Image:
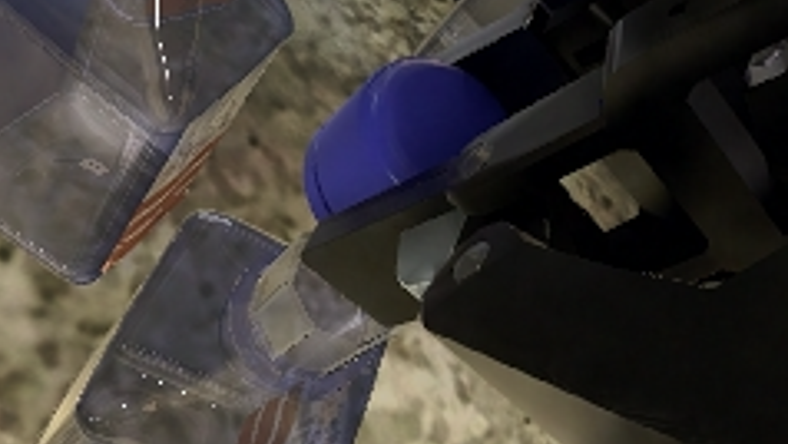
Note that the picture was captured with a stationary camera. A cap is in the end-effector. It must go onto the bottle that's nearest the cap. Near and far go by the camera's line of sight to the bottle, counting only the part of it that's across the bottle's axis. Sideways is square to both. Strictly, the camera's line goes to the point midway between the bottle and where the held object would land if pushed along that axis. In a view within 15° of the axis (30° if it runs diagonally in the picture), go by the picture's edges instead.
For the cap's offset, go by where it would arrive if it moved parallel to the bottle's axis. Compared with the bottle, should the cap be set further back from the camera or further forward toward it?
Further forward
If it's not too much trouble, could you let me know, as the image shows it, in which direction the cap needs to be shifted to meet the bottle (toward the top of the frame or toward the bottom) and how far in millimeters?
Toward the bottom of the frame, 9.3 mm
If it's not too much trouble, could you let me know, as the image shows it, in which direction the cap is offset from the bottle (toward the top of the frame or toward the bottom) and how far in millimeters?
Toward the top of the frame, 9.3 mm
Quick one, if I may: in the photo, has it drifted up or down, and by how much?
Up, 9.3 mm
